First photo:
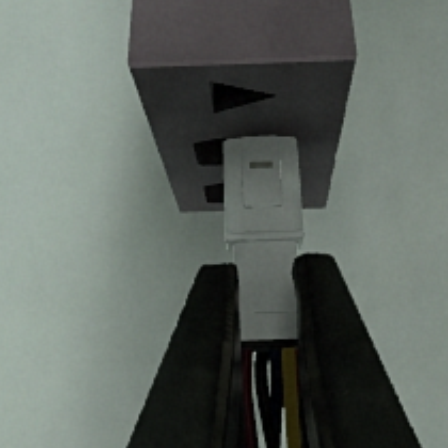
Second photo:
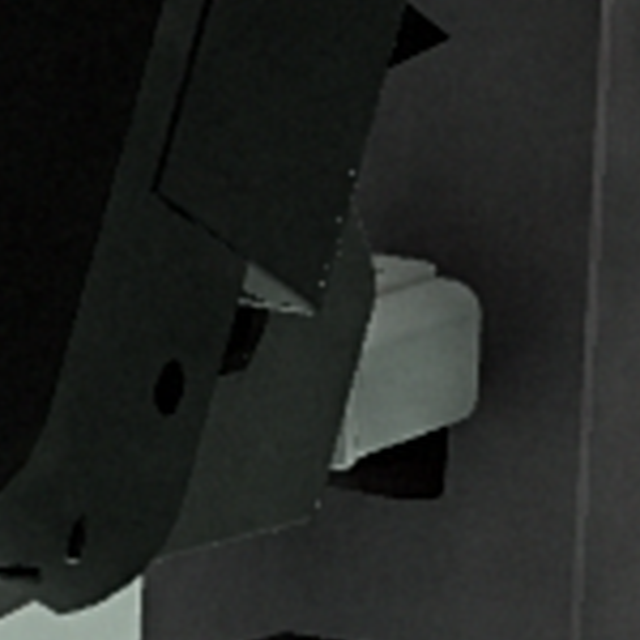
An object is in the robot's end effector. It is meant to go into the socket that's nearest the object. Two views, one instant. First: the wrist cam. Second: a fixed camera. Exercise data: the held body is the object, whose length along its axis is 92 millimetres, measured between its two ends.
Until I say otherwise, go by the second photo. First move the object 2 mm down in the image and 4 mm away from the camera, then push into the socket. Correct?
Yes. It's already straight, so go ahead.

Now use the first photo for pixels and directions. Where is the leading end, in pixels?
(259, 145)

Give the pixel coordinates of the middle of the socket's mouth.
(239, 152)

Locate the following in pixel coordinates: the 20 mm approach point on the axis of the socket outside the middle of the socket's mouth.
(242, 293)

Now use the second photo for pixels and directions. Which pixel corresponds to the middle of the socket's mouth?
(341, 385)

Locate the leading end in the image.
(392, 333)

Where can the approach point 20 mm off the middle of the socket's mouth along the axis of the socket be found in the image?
(152, 443)

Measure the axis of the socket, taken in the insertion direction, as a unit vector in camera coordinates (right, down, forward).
[0.49, -0.14, 0.86]

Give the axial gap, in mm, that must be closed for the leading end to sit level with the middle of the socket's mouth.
0 mm

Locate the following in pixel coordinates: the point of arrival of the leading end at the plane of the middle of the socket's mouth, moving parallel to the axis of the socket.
(395, 332)

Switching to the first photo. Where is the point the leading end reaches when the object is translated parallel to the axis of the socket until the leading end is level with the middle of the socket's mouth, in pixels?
(259, 143)
